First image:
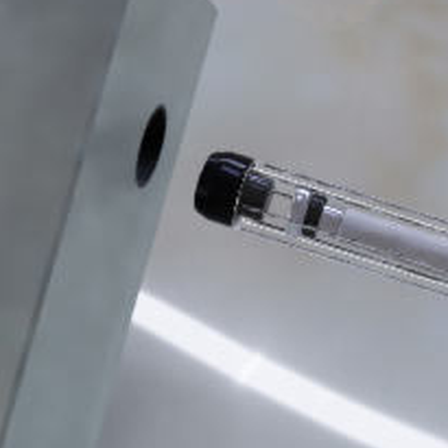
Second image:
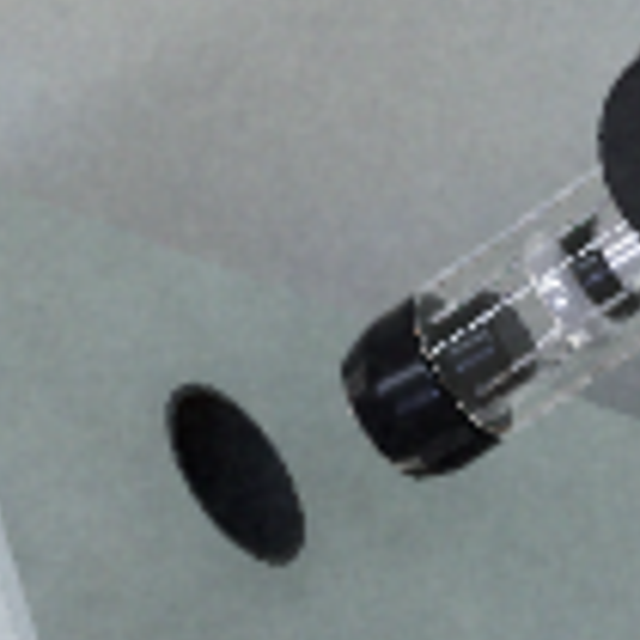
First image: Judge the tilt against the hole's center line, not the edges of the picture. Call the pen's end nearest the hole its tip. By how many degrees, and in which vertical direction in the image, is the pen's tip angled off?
2° up

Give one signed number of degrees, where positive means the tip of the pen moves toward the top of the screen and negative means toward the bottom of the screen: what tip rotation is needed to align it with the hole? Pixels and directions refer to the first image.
-2

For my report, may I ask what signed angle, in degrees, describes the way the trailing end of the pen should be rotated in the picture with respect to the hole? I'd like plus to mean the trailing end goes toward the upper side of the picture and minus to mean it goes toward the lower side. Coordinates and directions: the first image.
+2°

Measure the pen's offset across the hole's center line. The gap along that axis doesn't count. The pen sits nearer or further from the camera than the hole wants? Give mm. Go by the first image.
Nearer, 1.1 mm.

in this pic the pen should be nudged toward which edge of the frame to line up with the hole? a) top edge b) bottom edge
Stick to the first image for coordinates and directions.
a
